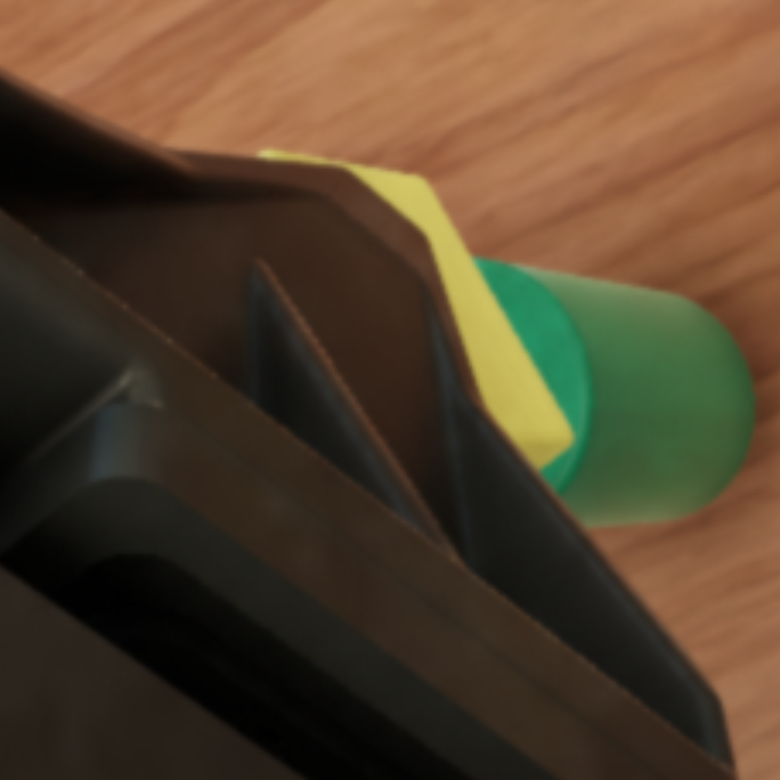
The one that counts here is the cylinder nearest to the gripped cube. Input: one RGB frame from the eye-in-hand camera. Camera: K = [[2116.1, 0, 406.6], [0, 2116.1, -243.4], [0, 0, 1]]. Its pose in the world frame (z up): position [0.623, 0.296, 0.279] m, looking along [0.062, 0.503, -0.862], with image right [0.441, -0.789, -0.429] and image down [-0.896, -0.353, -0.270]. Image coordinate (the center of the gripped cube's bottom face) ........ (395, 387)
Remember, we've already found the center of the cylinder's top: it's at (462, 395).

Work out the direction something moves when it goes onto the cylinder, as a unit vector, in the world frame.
[0.00, 0.00, -1.00]
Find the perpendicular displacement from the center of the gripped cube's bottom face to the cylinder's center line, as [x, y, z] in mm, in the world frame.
[-2.0, 2.3, 0.0]
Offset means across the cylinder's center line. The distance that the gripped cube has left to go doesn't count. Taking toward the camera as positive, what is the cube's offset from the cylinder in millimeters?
2.9 mm
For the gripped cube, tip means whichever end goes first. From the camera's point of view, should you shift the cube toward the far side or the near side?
The far side
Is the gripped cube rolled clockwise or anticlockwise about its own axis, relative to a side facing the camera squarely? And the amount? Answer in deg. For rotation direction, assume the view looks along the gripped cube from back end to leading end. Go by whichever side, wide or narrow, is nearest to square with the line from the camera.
anticlockwise, 32.4°
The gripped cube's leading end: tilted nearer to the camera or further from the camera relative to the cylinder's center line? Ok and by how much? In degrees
nearer, 5.4°
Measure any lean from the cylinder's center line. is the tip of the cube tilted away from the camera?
no
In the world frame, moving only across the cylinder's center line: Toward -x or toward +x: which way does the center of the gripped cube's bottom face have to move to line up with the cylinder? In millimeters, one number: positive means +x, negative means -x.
-2.0
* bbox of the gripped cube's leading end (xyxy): [226, 172, 583, 610]
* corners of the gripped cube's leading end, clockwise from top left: (226, 339), (426, 172), (583, 440), (363, 610)
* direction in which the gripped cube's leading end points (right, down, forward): [0.51, 0.24, 0.83]
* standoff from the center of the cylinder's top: 22.7 mm
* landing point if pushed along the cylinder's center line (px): (487, 390)
